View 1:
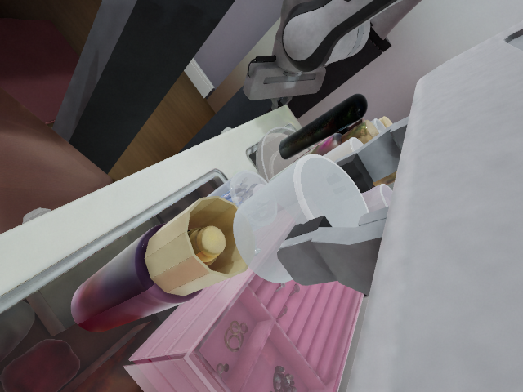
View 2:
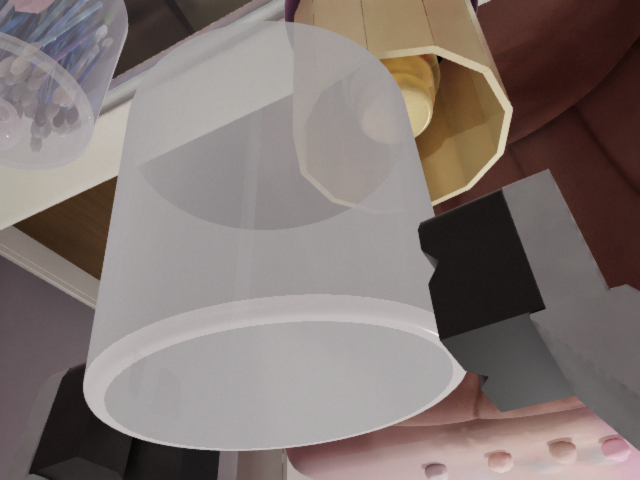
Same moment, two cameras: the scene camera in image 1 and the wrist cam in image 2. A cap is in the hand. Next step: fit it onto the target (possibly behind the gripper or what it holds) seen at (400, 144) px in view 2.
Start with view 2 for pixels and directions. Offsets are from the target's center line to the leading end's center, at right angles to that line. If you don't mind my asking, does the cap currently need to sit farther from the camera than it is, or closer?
farther
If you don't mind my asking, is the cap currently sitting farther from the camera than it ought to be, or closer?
closer
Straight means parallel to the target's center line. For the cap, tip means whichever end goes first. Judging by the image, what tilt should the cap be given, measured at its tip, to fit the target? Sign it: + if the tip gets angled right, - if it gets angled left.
4.2°
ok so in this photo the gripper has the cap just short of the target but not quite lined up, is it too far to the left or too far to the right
too far to the left
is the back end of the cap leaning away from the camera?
yes
